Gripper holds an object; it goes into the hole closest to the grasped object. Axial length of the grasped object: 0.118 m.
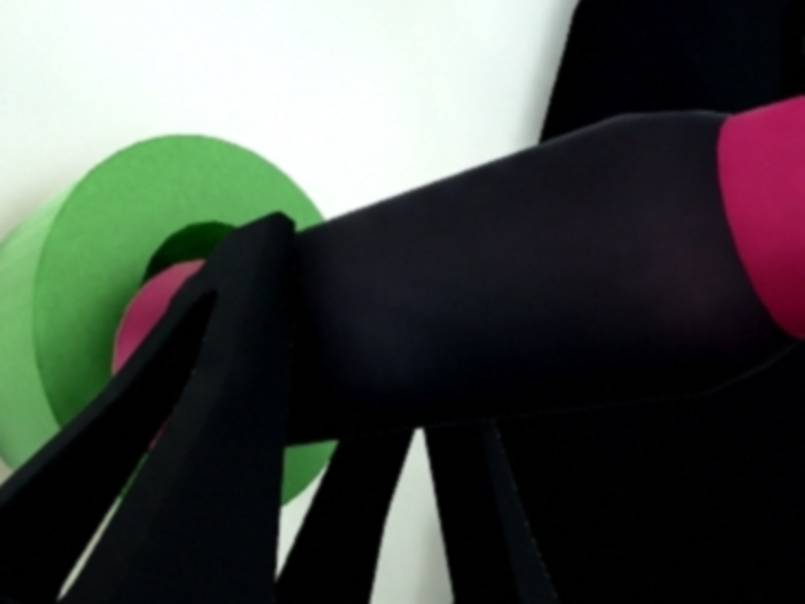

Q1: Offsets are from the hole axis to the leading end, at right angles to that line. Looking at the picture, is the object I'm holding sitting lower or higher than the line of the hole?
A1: lower
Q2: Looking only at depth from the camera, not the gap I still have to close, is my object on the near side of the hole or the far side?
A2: It's on the near side.
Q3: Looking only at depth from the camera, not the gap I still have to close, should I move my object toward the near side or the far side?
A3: Toward the far side.
